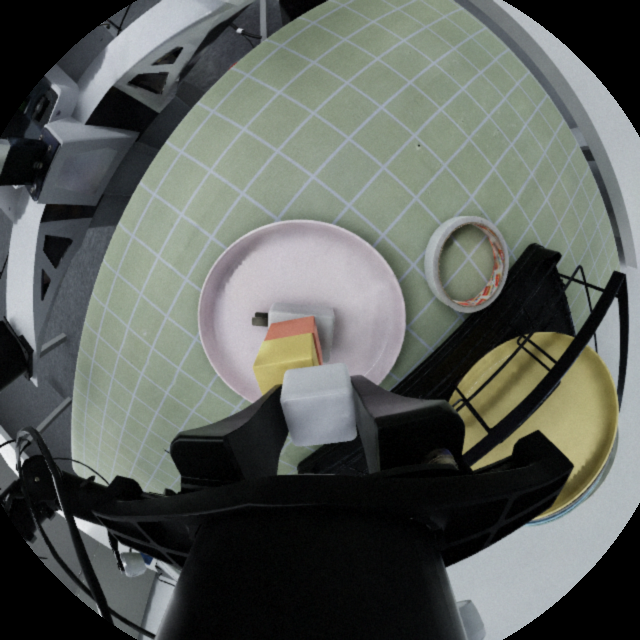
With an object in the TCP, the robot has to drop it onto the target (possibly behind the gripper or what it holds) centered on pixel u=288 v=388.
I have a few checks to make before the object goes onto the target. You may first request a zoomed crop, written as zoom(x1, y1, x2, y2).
zoom(220, 270, 420, 470)
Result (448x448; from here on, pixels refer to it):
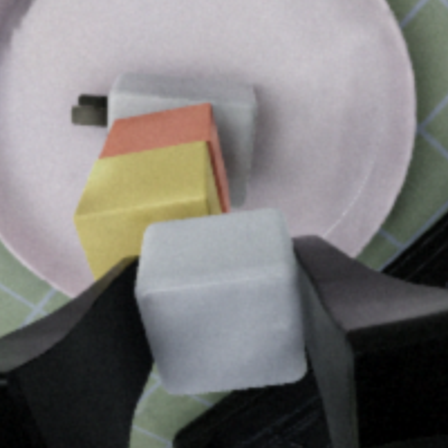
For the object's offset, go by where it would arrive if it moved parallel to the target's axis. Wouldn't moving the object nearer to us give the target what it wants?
No
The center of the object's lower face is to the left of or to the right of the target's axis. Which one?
Right
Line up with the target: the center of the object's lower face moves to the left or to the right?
Left
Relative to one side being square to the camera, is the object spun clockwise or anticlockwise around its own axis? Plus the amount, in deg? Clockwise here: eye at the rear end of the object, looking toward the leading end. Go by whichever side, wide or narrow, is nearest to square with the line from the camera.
Anticlockwise, 6 degrees
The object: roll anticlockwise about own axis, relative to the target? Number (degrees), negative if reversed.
-3
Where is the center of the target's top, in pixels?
(153, 264)
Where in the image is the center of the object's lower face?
(222, 268)
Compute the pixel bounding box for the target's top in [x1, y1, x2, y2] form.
[69, 195, 232, 322]
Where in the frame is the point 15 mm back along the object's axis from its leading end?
(224, 307)
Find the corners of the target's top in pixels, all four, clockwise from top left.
(69, 217), (206, 195), (232, 305), (109, 322)
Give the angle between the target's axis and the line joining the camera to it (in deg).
36 degrees
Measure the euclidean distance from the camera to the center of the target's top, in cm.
14.5 cm
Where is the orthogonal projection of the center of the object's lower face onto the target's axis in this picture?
(153, 269)
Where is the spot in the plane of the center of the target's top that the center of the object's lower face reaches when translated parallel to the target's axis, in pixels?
(222, 263)
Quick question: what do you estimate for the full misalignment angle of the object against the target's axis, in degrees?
1 degree
